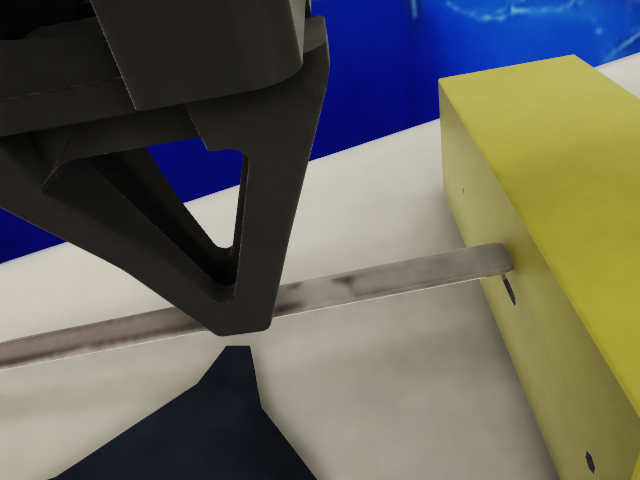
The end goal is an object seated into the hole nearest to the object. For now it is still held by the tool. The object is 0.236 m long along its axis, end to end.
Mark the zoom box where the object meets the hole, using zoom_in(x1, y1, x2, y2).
zoom_in(310, 120, 540, 350)
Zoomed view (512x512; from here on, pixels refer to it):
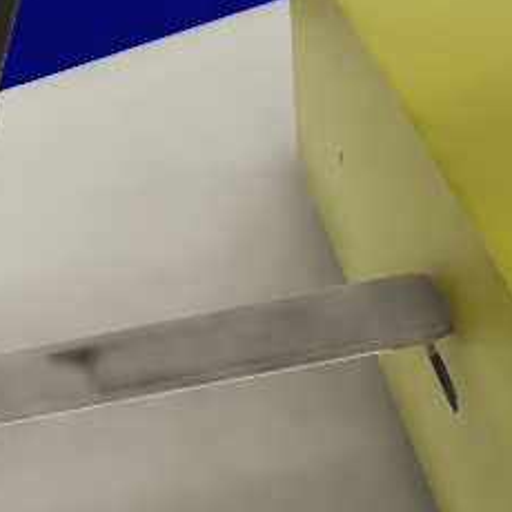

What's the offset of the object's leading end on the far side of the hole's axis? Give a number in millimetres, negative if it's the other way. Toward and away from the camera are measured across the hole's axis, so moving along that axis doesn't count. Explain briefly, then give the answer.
Leading end at (440, 302), hole at (440, 369)
Gap along the axis ≈ 0.3 mm
Pushed straight in, it lands at (443, 301)
Its miss has a component of 15.4 px nearer to the camera
Scale that way ≈ 2.2 px/mm
Offset = 15.4 / 2.2 = 7.0 mm
Answer: -7.0

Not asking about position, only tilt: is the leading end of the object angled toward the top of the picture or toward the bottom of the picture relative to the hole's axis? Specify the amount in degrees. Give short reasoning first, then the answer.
Leading end at (440, 302)
30 mm back along its center line: (175, 354)
If it were straight, that would be at (173, 340)
The difference has a component of 13.8 px toward the bottom of the picture
At about 8.72 px/mm, that's 13.8 / 8.72 = 1.6 mm
Its rear end leans asin(1.6 / 30) = 3° that way, so its leading end points toward the top of the picture
Answer: up, 3°

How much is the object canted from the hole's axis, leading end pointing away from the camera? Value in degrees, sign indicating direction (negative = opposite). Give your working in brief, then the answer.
If it were straight, the object would be seen about 76° from end-on
It's seen about 79° from end-on
Its rear end leans 79 - 76 = 3° further from the camera, so its leading end points nearer to the camera
Answer: -3

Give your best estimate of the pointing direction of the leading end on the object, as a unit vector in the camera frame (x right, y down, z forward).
[0.97, -0.20, -0.14]
